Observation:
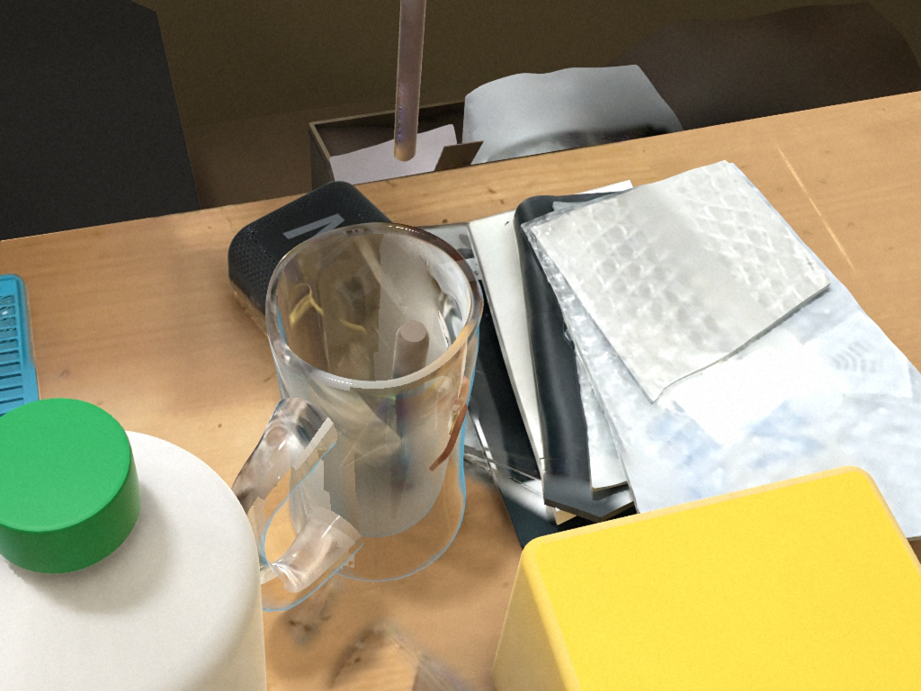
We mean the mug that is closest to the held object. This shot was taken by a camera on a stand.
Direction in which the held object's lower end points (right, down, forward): [-0.07, 0.58, 0.81]
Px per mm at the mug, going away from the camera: 2.4
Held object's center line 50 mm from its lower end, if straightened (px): [409, 31]
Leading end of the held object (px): [404, 155]
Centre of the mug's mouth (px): [373, 301]
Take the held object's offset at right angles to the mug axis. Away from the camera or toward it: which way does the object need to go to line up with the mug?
toward
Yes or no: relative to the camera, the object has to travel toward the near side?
Yes
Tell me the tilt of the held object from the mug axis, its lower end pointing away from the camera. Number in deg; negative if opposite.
1
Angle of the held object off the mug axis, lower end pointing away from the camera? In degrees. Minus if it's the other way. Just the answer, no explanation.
1
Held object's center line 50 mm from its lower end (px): [410, 33]
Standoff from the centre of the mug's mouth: 29 mm
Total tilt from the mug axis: 1 deg
